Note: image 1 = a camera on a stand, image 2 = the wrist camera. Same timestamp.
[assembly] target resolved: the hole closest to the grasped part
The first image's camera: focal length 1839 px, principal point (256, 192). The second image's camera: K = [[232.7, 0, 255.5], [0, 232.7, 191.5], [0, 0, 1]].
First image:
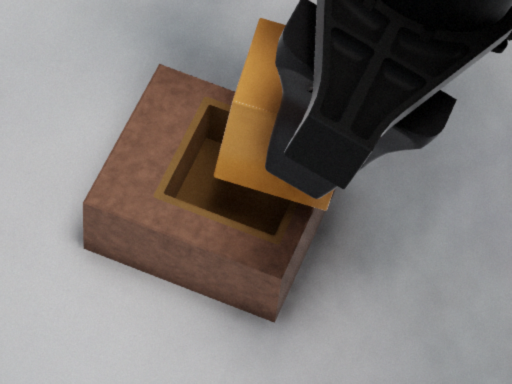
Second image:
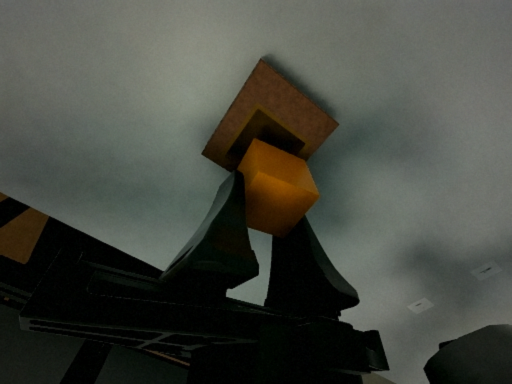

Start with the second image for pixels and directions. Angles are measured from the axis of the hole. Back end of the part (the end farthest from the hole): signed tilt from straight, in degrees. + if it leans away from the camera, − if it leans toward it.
8°

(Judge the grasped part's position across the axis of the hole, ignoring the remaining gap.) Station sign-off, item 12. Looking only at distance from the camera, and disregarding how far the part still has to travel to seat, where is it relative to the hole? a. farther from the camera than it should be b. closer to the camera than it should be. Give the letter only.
a

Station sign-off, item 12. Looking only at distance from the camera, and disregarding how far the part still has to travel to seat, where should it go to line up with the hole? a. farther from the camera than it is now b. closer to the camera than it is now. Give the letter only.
b

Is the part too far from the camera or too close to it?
Too far from the camera, by 14.6 mm.

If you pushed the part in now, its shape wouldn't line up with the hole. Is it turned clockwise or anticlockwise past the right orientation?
It's turned anticlockwise past it.

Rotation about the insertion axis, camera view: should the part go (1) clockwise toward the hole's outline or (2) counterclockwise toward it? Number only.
1

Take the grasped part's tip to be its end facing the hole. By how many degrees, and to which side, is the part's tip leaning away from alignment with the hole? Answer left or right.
3 degrees, left

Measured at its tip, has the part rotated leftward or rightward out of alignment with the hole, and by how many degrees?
Leftward, 3°

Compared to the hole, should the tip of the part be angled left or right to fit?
Right.
